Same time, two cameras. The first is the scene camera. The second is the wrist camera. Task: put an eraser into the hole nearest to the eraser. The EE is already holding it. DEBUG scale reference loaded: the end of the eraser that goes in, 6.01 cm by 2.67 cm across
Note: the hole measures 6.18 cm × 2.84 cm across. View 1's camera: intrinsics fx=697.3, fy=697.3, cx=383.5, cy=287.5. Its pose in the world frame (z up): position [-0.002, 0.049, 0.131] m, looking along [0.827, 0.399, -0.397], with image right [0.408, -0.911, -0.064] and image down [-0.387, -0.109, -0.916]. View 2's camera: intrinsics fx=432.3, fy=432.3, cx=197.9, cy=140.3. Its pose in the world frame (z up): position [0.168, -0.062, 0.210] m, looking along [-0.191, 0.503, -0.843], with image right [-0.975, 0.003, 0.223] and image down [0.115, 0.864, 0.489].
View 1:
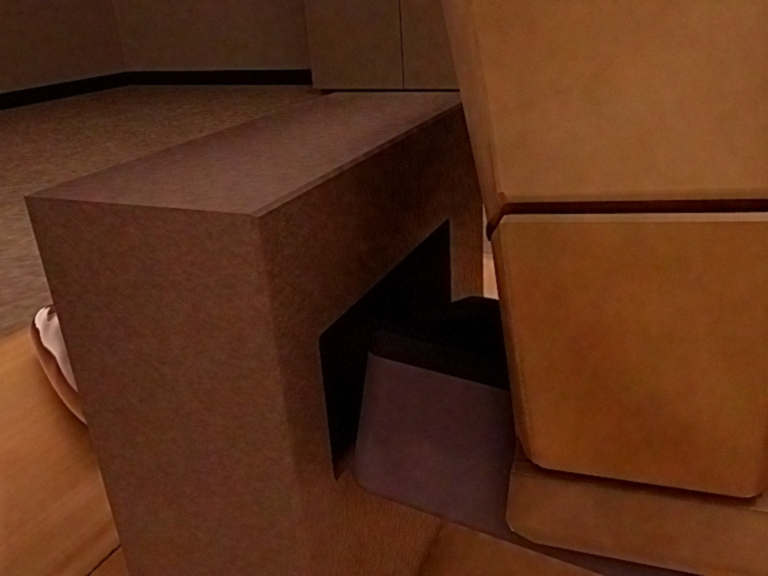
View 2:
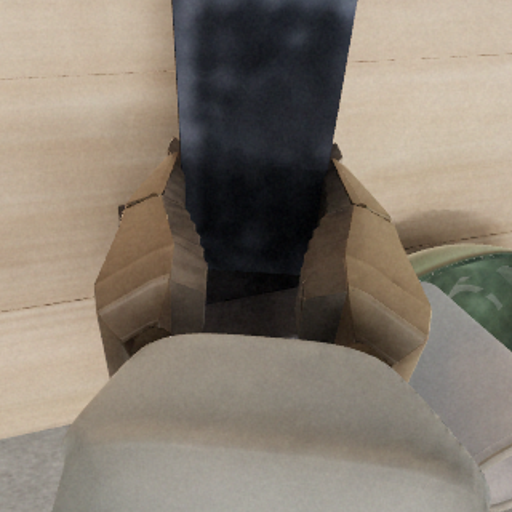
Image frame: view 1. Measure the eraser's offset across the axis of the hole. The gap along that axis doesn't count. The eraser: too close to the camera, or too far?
Too far
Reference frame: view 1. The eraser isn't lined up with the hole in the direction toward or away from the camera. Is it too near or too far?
Too far
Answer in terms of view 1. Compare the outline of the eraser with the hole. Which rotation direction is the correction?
Counterclockwise
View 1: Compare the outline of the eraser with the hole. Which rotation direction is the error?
Clockwise
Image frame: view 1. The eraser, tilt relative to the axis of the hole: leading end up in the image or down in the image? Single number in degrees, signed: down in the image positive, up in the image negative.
-4.4
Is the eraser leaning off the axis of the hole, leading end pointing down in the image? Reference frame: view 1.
no
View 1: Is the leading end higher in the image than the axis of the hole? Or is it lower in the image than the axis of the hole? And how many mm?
7.6 mm lower
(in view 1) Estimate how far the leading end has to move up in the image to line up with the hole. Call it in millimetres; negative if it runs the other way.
7.6
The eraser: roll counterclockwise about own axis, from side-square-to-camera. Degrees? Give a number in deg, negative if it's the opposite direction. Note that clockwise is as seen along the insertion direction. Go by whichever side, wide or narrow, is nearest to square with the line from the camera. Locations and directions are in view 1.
16.1
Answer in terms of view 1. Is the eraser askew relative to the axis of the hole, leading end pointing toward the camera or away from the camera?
toward
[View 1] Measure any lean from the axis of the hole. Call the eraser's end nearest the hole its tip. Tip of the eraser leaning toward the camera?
Yes
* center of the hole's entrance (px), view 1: (400, 331)
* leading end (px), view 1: (416, 372)
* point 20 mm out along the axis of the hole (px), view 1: (497, 345)
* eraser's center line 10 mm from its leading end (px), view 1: (464, 384)
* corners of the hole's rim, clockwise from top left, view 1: (318, 337), (449, 217), (452, 327), (334, 483)
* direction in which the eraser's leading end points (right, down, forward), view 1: [-0.91, -0.19, 0.38]
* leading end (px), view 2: (247, 254)
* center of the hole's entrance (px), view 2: (246, 272)
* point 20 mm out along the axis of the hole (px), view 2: (248, 242)
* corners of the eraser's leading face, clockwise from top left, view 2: (194, 235), (300, 240), (307, 276), (189, 269)
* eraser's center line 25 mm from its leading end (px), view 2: (249, 213)
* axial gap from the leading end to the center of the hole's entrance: 4.2 mm
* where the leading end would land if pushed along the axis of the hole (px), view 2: (246, 260)
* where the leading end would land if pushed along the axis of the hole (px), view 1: (397, 369)
